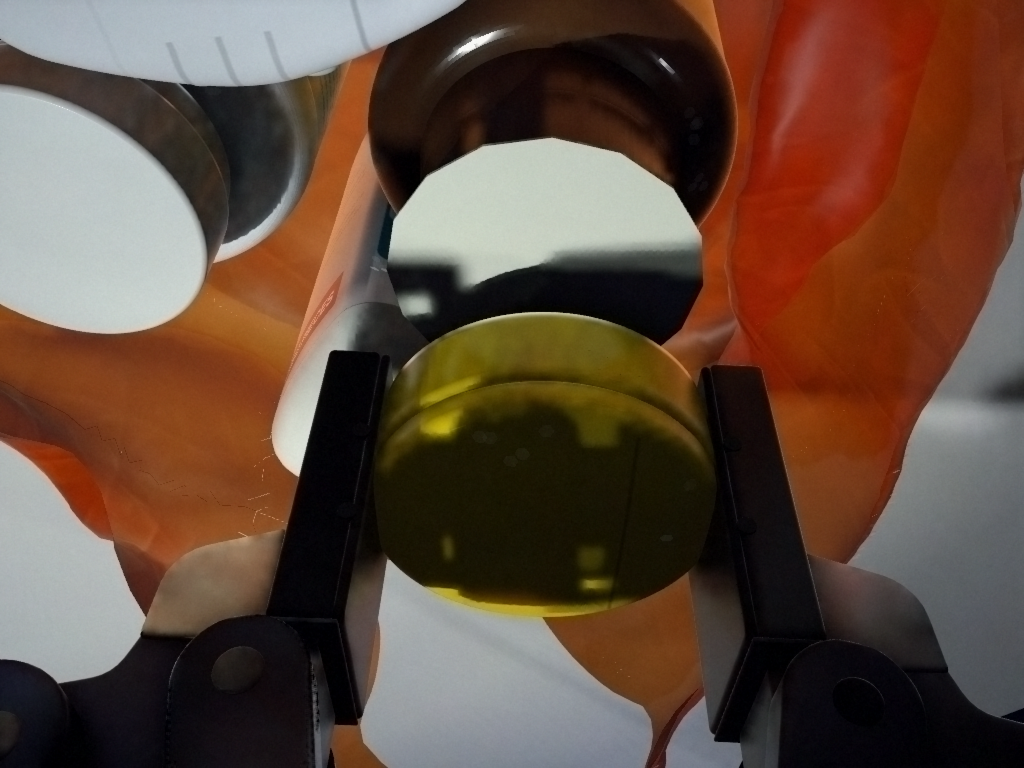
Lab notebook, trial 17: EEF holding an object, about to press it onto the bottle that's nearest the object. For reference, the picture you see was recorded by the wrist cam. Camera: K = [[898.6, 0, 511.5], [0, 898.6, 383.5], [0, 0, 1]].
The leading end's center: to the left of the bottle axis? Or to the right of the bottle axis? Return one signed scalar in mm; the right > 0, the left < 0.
0.7

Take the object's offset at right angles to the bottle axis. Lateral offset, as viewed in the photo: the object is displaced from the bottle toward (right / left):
Right

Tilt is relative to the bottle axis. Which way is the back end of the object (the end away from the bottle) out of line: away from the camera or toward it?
Toward it

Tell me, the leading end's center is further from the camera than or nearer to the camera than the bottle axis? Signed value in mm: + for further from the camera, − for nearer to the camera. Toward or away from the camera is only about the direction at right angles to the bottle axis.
17.7

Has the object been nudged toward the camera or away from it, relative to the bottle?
Away from it

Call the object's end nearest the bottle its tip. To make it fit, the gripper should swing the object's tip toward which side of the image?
Right
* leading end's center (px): (542, 433)
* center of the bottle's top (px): (543, 277)
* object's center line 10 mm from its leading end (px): (542, 498)
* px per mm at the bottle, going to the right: 8.6
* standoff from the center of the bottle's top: 9.0 mm
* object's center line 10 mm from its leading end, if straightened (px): (540, 499)
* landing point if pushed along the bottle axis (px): (545, 381)
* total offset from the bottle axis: 17.7 mm
